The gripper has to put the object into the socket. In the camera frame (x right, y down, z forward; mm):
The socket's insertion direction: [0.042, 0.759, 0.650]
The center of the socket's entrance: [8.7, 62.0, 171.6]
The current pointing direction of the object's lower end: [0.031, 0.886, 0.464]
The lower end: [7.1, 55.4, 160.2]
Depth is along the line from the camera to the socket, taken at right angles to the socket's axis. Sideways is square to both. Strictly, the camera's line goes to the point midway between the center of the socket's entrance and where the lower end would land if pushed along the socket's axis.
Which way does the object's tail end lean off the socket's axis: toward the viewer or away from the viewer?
away
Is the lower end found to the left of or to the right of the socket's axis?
left
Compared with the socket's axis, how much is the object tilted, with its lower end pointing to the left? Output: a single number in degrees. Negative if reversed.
0.3
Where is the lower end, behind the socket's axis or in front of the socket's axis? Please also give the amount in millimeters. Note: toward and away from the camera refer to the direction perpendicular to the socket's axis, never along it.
in front, 4 mm
